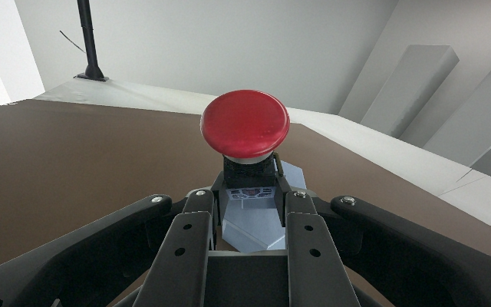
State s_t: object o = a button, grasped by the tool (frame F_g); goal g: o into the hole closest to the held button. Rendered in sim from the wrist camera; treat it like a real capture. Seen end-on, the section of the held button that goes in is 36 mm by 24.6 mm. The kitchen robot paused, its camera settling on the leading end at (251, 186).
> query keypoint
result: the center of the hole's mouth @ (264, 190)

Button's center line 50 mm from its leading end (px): (246, 152)
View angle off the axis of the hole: 22 deg
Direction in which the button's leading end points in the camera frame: [0.09, 0.56, 0.82]
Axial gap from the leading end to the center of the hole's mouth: 8.2 mm
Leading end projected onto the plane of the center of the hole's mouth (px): (251, 189)
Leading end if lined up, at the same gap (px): (264, 187)

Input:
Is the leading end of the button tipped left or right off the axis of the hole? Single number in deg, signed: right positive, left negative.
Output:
1

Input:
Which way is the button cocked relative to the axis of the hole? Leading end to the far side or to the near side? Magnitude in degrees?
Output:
Far side, 1 deg

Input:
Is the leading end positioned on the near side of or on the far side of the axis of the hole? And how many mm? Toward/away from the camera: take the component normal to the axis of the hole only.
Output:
Far side, 1.0 mm
